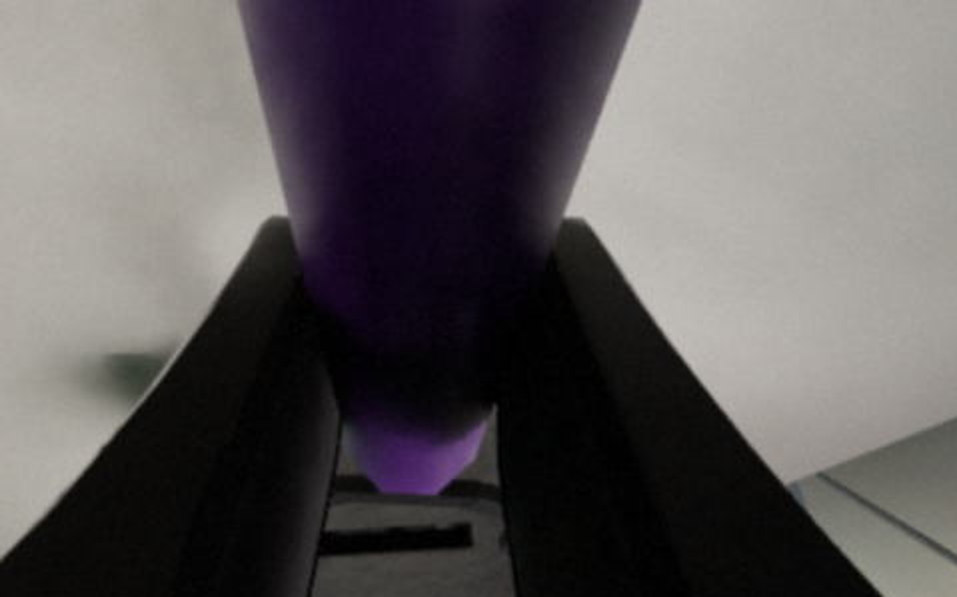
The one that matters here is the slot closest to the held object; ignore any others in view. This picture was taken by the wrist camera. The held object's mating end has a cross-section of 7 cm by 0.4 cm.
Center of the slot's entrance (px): (349, 542)
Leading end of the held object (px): (404, 545)
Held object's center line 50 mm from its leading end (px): (405, 511)
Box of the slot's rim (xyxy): [228, 522, 473, 562]
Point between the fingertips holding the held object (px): (415, 332)
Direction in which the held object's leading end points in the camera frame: [0.08, 0.34, 0.94]
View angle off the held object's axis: 9 degrees
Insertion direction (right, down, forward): [0.07, 0.28, 0.96]
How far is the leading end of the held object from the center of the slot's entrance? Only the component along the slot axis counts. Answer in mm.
Can't tell exactly from nearly end-on: roughly 0 to 11 mm. A side view would settle it.
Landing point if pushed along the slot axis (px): (404, 546)
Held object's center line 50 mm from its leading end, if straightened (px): (408, 525)
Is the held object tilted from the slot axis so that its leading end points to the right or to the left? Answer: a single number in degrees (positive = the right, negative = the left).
0
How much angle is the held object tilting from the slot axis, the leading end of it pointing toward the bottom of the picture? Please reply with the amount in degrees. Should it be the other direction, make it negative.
4
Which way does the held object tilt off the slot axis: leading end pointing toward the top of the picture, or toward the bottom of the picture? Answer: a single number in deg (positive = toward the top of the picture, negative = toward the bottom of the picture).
-4
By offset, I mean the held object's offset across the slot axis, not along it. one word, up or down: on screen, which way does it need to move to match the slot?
up
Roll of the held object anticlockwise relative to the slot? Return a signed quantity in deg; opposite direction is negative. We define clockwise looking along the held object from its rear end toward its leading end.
-6
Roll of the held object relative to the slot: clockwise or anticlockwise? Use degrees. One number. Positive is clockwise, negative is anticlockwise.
6
